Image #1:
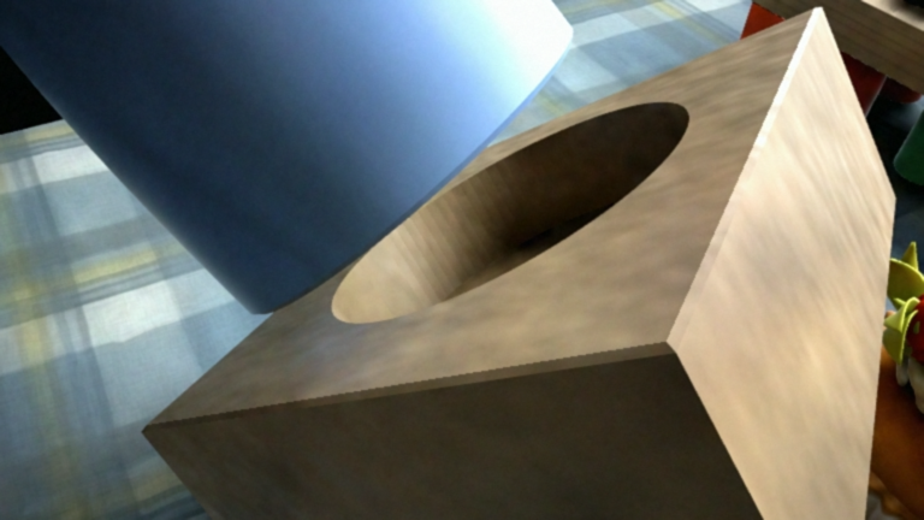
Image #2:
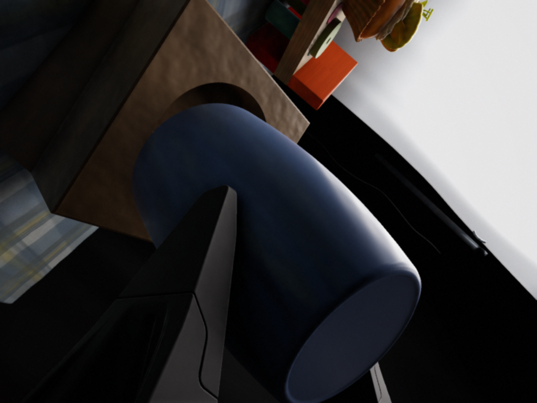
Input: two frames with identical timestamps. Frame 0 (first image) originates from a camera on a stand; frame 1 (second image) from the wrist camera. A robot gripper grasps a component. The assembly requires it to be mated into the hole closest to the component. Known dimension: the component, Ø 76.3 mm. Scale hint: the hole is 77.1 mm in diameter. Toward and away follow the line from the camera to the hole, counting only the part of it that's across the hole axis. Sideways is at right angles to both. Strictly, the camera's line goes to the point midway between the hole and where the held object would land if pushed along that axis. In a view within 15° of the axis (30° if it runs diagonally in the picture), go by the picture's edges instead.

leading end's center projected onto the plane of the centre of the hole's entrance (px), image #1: (450, 239)
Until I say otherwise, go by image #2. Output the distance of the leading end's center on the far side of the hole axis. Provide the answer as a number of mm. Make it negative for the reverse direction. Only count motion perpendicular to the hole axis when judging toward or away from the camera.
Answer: -5.9
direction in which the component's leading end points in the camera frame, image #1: [0.64, 0.72, 0.27]
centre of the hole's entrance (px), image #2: (214, 155)
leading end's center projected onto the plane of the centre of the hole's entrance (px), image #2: (196, 167)
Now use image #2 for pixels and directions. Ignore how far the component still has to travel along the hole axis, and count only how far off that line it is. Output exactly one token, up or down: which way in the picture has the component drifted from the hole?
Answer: down
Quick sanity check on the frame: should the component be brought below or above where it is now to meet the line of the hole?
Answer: Above
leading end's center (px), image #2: (211, 178)
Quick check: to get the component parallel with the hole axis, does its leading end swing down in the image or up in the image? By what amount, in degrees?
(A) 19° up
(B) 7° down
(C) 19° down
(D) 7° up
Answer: B
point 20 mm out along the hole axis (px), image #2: (236, 168)
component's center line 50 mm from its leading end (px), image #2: (259, 231)
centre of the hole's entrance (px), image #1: (499, 203)
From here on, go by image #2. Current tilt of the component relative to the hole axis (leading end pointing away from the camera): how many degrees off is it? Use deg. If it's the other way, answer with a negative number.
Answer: +8
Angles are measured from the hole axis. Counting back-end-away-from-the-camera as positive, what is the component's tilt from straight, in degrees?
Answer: -8 degrees
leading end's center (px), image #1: (408, 170)
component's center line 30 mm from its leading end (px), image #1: (295, 40)
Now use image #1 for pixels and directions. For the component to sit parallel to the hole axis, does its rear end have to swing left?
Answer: no
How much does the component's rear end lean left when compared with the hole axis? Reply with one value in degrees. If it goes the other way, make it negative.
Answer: +10
